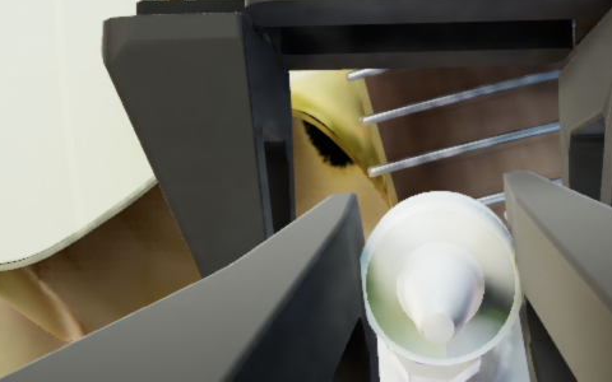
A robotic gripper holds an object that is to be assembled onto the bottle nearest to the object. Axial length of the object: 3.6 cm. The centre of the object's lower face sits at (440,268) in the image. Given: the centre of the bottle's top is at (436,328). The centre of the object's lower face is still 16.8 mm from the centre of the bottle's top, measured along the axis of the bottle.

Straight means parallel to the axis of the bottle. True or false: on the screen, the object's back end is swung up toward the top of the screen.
False
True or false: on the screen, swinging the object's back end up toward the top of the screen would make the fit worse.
False
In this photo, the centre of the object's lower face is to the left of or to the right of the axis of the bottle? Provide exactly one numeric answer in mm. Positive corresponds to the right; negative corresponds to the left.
+0.3
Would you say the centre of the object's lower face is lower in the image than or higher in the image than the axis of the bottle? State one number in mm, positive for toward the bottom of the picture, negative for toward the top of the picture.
-2.4
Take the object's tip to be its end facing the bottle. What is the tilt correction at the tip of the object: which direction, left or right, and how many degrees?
Left, 1.6°
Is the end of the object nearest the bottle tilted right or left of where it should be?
right
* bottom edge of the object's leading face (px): (443,346)
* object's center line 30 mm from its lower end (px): (439,316)
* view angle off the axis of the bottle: 13.2°
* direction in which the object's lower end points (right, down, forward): [0.06, 0.04, 1.00]
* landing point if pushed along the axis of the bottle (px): (438,307)
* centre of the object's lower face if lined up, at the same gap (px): (438,290)
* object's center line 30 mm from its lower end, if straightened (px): (446,167)
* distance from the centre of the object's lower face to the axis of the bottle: 2.4 mm
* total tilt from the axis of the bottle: 23.4°
